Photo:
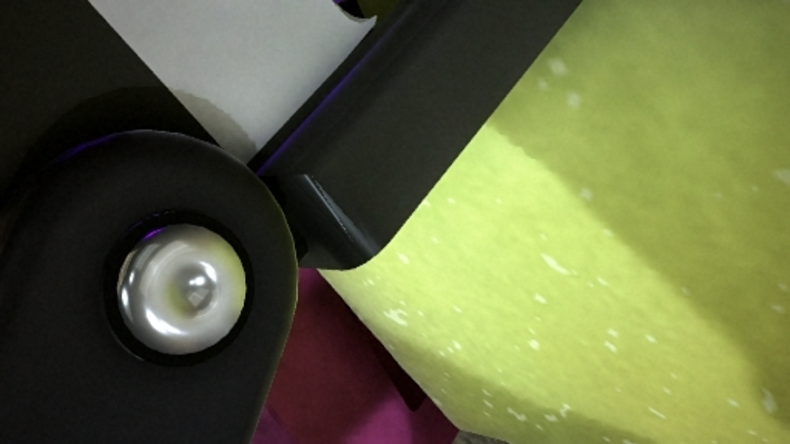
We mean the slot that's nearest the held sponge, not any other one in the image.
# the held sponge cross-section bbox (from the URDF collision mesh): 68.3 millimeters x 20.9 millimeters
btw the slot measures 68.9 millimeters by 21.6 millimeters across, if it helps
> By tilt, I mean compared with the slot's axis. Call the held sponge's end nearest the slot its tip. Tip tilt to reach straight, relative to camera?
14° toward the camera.
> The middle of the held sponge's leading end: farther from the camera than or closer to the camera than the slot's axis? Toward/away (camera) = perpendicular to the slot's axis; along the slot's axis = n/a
closer
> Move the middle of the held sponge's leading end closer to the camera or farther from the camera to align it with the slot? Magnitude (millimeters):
farther, 6.2 mm
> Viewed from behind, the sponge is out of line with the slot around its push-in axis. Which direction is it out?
Counterclockwise
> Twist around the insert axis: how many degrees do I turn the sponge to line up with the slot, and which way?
4°, clockwise
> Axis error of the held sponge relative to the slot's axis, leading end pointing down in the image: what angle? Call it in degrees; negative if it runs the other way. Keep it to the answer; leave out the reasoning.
1
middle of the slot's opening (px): (355, 215)
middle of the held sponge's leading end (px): (363, 226)
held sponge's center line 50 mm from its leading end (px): (656, 216)
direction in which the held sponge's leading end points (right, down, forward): [-0.58, 0.02, 0.81]
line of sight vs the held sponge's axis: 34°
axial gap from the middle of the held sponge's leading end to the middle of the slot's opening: 7.3 mm
